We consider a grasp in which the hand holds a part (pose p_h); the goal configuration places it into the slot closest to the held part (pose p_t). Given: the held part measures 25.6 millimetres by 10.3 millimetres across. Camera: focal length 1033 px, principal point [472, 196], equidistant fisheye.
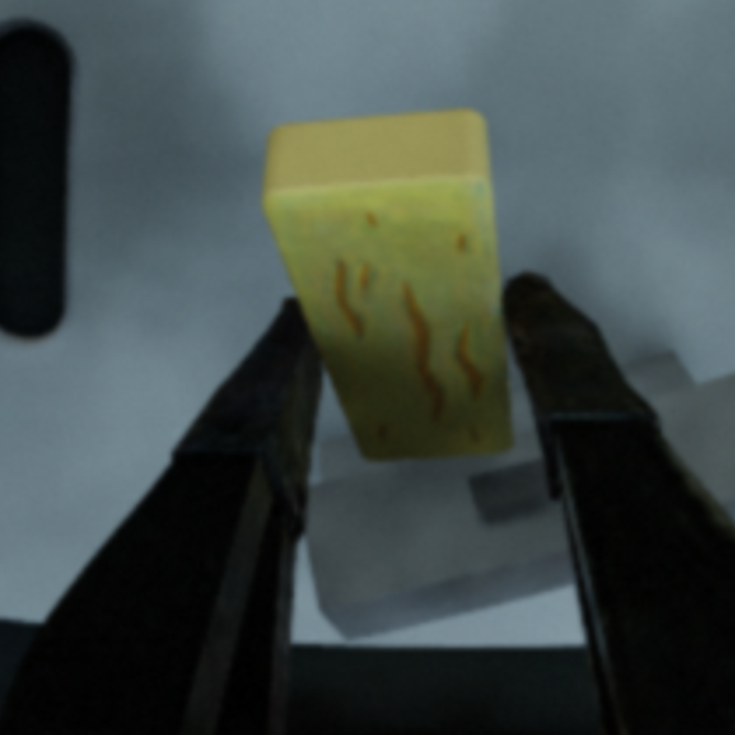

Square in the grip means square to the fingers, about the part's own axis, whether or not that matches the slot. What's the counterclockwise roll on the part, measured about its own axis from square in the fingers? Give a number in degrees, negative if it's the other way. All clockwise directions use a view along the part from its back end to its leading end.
1
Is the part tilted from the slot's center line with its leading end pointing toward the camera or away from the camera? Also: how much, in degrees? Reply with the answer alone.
Toward, 1°
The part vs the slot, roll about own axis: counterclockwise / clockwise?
Clockwise
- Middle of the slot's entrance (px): [538, 485]
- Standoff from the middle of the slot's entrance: 32 mm
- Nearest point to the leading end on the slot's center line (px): [535, 420]
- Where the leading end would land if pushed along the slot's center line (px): [453, 494]
